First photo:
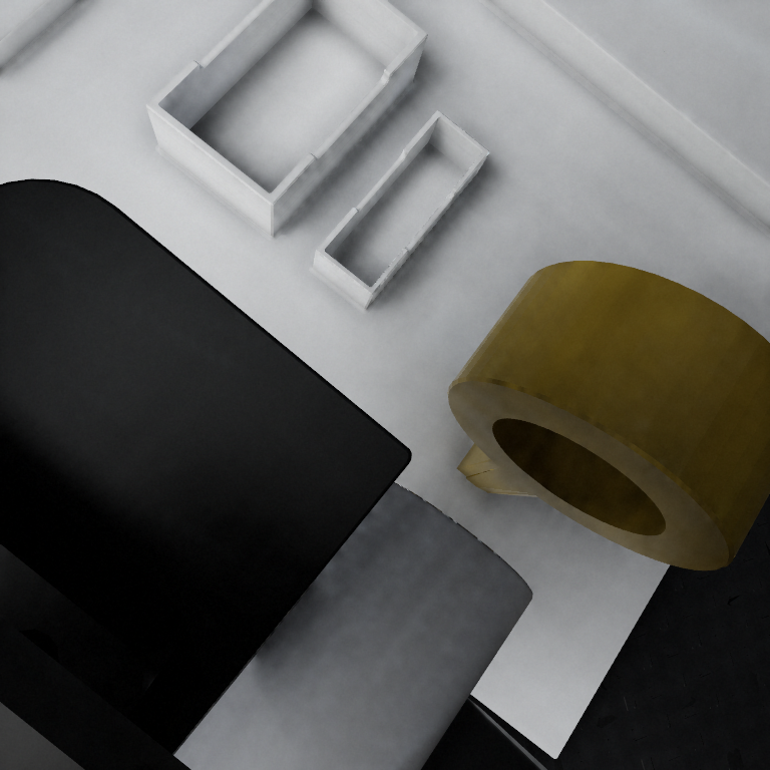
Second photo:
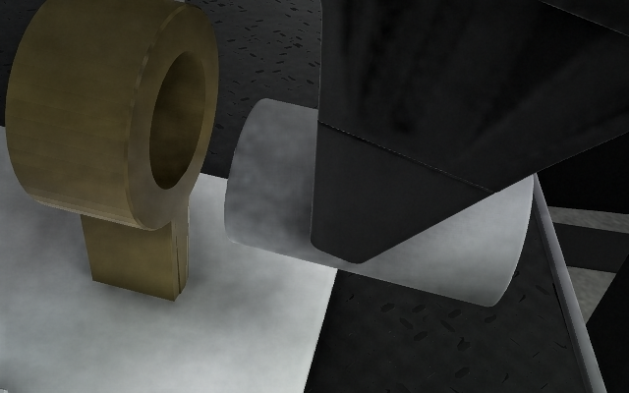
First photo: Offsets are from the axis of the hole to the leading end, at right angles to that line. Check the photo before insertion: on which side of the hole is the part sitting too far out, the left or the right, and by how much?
The left, 11.6 mm

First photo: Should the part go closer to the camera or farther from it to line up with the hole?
Farther

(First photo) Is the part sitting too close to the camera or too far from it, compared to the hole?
Too close

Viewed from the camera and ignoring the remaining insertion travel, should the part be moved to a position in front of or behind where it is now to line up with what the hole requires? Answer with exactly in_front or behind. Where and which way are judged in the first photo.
behind
